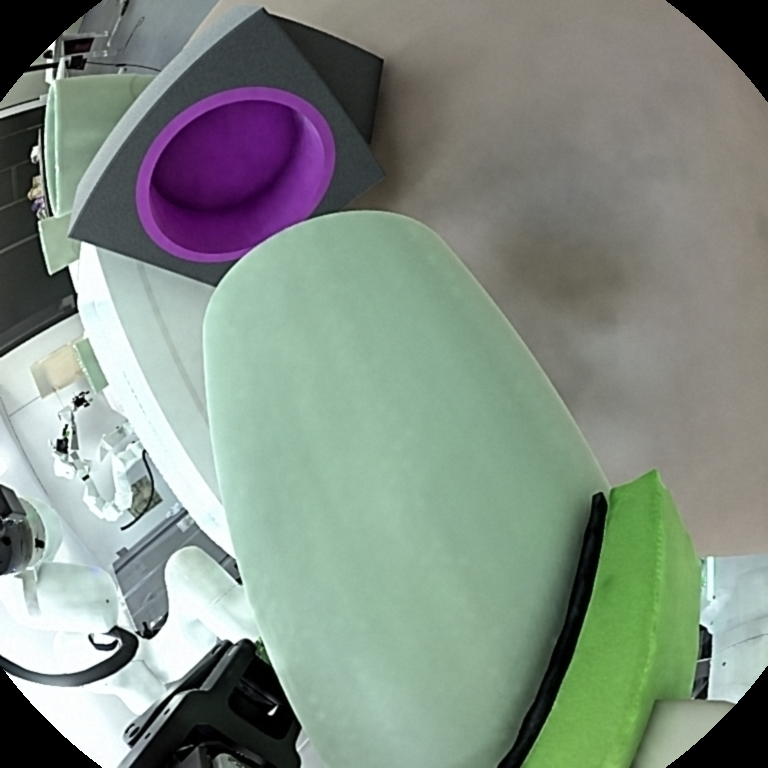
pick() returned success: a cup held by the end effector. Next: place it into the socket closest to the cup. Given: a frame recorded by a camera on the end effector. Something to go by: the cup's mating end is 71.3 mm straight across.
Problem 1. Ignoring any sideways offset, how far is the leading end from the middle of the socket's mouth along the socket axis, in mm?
74.7 mm
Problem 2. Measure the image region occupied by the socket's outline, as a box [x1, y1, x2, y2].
[149, 99, 324, 253]
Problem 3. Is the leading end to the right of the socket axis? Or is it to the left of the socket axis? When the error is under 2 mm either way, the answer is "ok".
Right
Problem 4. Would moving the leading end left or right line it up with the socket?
Left
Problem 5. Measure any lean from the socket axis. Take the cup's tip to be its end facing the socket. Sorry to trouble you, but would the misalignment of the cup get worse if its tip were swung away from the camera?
Yes
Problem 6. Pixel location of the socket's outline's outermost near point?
(201,114)
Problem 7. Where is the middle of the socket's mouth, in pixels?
(240,185)
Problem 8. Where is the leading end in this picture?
(332,313)
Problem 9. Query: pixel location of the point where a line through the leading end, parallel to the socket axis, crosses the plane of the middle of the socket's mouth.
(250,172)
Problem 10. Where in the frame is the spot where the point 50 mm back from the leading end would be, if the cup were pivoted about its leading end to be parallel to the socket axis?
(435,487)
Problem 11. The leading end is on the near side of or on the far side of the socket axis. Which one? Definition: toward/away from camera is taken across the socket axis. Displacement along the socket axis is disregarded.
Near side
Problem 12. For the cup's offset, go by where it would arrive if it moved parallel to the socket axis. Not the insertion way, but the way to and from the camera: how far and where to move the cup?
2.9 mm farther from the camera
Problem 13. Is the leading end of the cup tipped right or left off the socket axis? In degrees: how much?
Right, 7°
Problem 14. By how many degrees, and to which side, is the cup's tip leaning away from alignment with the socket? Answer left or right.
7 degrees, right
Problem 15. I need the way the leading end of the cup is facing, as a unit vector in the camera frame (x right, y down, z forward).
[-0.38, -0.86, 0.34]
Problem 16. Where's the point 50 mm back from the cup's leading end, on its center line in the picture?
(410,502)
